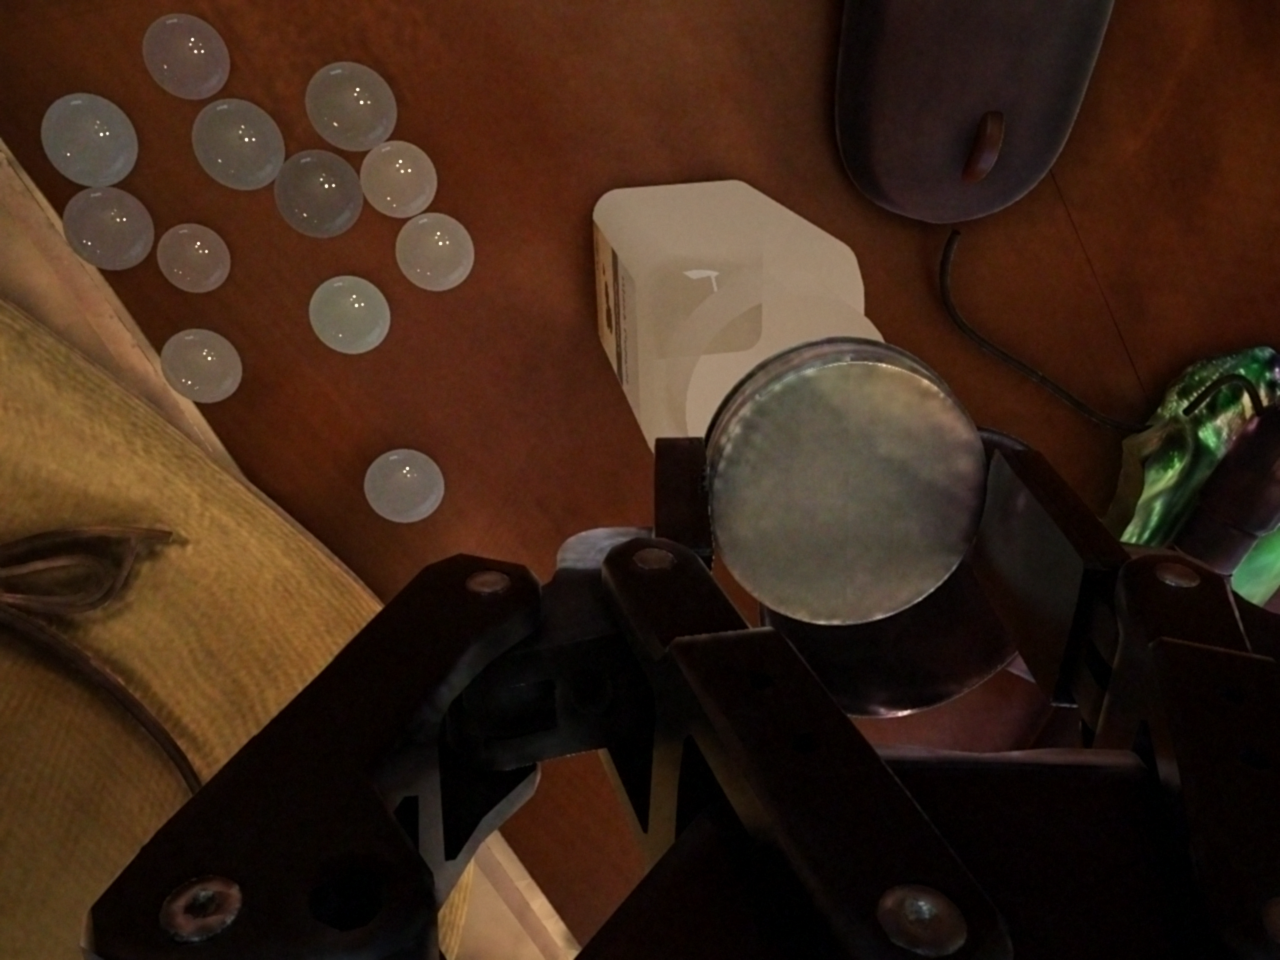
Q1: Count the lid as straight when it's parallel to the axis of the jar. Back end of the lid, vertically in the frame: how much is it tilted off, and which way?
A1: 7°, up
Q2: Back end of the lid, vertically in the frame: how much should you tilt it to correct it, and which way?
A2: 7°, down
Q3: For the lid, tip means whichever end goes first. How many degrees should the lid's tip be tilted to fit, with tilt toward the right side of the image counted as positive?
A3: -9°
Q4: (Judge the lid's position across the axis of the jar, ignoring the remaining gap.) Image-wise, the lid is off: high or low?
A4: Low
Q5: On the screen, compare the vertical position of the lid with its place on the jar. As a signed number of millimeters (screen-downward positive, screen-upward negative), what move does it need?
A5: -4.7 mm
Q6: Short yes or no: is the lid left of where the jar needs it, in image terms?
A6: No
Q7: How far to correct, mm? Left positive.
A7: 1.1 mm
